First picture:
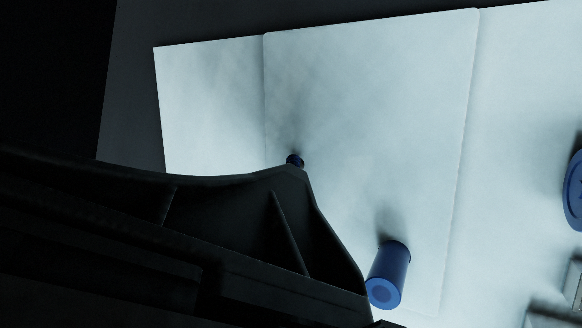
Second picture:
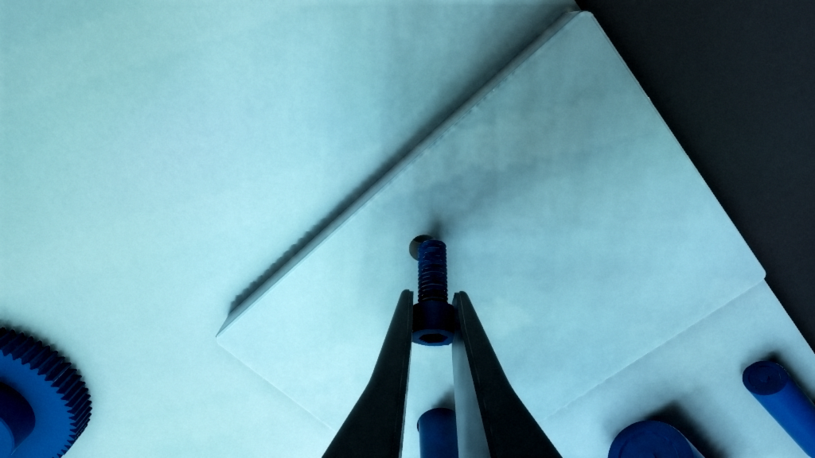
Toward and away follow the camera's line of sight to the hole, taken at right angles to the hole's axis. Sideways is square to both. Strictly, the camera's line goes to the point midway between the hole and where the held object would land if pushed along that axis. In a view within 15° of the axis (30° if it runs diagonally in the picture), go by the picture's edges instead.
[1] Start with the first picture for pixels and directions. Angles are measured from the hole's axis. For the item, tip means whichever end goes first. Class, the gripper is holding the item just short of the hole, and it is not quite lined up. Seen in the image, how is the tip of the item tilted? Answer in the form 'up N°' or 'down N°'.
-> up 32°

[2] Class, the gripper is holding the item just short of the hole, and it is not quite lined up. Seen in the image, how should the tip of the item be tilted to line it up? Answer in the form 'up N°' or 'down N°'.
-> down 32°

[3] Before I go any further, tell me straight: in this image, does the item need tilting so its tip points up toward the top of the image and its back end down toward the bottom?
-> No

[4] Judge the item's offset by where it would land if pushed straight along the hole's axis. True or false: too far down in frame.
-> False

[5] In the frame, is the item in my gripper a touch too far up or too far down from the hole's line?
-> up

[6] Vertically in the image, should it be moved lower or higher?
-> Lower

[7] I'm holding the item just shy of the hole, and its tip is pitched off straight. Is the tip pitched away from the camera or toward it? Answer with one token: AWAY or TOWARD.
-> AWAY

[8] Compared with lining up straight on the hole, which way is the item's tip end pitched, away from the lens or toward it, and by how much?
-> Away from the lens, 11°
